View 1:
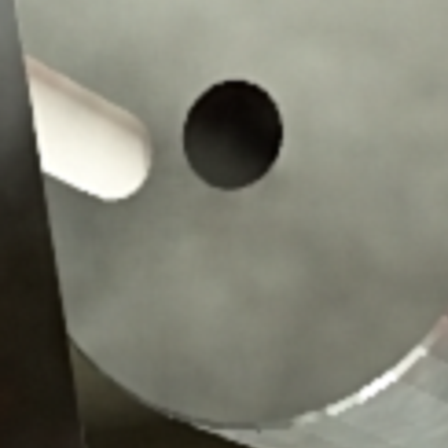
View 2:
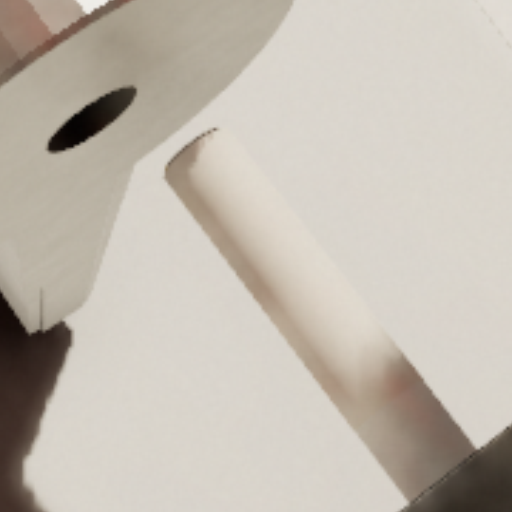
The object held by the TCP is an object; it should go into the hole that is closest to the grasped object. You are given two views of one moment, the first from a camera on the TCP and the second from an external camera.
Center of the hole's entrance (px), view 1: (231, 133)
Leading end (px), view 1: (116, 156)
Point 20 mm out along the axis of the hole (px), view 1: (100, 48)
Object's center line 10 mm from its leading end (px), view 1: (48, 121)
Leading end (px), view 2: (193, 150)
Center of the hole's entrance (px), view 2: (92, 119)
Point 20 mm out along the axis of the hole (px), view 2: (235, 322)
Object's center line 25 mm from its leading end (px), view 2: (379, 393)
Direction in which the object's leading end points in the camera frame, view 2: [-0.59, -0.76, 0.27]
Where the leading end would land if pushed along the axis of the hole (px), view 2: (155, 96)
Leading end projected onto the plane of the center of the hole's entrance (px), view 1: (152, 176)
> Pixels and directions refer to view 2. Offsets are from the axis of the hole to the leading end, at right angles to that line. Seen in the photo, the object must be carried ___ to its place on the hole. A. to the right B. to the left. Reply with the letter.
B
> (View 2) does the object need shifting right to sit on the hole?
no
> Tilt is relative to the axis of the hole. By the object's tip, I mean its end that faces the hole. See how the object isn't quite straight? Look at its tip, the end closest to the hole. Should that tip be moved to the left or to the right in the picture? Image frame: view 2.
Right
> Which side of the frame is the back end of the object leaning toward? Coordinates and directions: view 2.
Right
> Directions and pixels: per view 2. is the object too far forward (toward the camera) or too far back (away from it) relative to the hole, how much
too far back, 5.5 mm
